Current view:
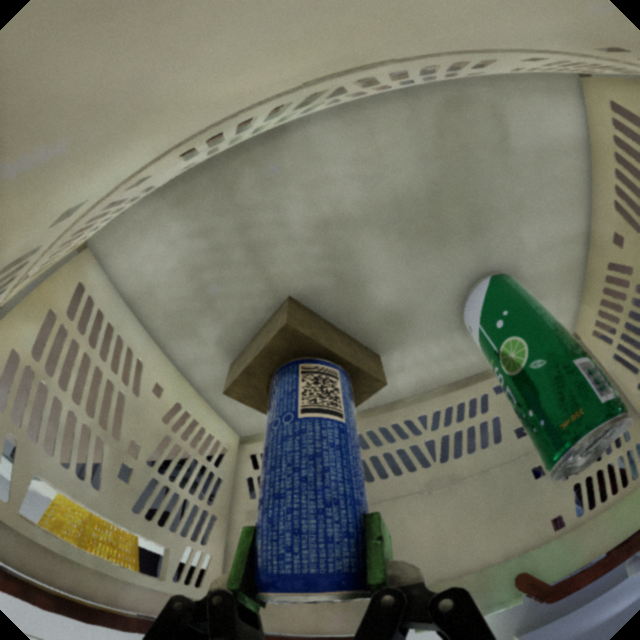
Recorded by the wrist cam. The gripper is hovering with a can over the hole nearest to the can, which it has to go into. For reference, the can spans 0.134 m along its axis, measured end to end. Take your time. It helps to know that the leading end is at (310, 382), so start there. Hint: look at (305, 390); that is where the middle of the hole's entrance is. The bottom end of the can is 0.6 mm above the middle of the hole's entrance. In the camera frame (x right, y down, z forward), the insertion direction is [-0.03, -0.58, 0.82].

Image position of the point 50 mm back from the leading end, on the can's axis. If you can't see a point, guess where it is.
(312, 448)
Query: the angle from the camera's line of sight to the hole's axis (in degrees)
48.9°
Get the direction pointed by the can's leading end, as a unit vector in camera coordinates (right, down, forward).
[-0.03, -0.57, 0.82]
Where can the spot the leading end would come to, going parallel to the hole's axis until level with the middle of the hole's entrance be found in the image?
(310, 382)
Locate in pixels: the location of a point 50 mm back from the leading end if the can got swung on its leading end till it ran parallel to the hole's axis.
(311, 448)
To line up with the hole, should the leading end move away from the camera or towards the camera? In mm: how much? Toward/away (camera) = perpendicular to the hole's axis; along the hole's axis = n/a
Away, 8.4 mm
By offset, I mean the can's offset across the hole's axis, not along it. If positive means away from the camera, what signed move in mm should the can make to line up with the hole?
+8.4 mm
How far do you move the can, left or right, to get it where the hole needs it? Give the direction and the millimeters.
3.9 mm left
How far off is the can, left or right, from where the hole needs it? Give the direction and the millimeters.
3.9 mm right
